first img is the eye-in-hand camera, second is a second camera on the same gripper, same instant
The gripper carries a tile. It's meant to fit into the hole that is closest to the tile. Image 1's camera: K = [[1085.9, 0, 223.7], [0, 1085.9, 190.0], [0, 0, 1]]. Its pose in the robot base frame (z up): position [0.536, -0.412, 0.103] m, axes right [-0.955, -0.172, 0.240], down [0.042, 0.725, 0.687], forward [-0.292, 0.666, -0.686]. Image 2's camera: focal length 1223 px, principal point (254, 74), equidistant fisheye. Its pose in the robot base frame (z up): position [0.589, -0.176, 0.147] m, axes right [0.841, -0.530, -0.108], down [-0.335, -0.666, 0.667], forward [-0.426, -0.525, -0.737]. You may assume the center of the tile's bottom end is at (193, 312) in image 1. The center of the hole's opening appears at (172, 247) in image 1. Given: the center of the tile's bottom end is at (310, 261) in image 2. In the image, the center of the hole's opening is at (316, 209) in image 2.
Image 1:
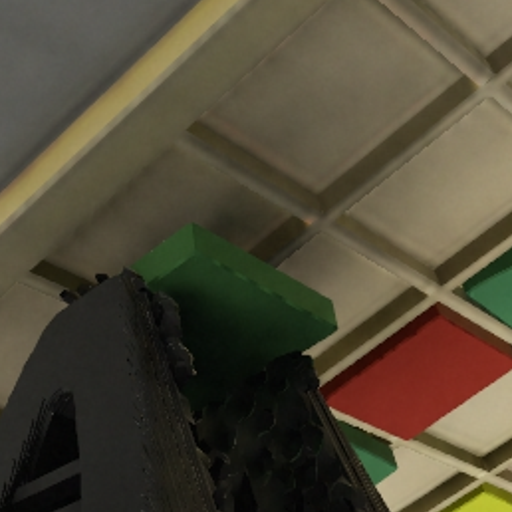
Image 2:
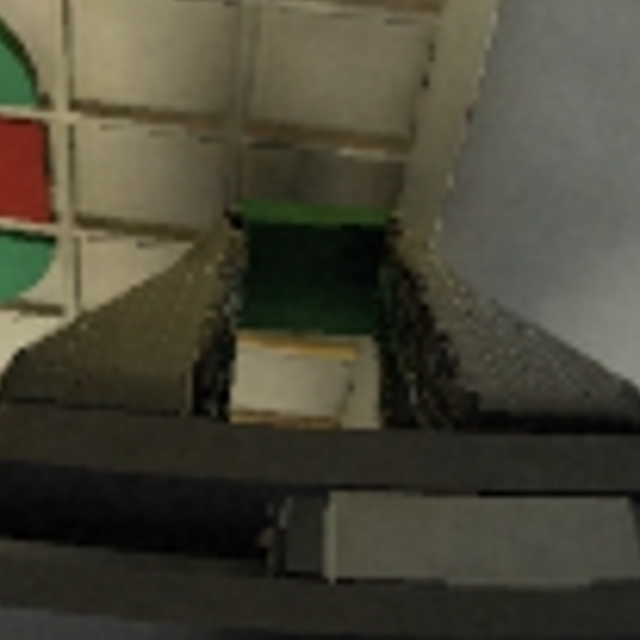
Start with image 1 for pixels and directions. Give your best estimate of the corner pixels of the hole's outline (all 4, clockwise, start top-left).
(27, 271), (171, 139), (311, 224), (173, 336)
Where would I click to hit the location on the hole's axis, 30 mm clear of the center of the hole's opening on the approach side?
(226, 434)
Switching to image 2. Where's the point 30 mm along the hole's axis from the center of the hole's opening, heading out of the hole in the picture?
(302, 350)
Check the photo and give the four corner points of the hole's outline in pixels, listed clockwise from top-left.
(242, 143), (408, 164), (383, 268), (232, 249)
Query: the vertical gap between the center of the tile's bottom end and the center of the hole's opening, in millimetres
12 mm
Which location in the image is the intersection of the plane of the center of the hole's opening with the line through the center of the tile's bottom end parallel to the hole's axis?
(315, 210)
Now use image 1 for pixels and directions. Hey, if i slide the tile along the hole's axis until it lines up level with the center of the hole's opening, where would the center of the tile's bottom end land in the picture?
(174, 246)
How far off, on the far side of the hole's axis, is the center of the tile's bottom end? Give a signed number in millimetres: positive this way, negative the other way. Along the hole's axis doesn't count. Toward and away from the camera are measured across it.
0
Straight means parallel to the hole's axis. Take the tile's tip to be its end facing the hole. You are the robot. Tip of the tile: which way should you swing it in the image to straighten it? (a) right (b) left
b
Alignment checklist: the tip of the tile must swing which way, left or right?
left
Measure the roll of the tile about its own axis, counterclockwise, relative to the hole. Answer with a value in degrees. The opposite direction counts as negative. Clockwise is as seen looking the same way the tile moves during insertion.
+1
